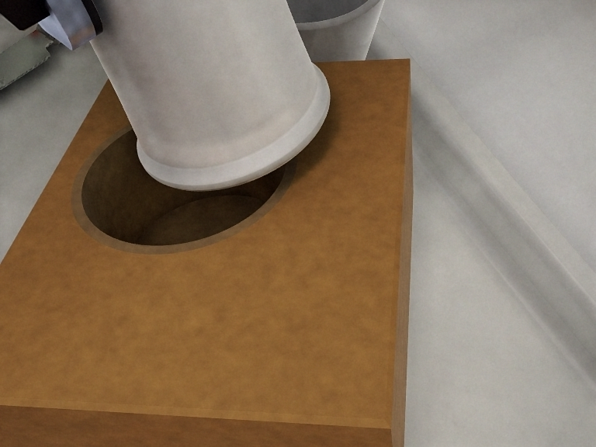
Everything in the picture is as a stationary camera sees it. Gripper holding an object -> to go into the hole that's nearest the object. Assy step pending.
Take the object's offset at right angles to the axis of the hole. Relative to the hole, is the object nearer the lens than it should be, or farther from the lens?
Farther
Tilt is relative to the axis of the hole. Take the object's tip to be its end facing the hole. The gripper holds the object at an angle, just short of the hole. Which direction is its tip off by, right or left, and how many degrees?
Right, 8 degrees
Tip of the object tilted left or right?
Right
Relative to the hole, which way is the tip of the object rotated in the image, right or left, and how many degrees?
Right, 8 degrees
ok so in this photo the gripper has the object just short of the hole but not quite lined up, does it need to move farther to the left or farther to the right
farther to the left
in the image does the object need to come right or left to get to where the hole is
left
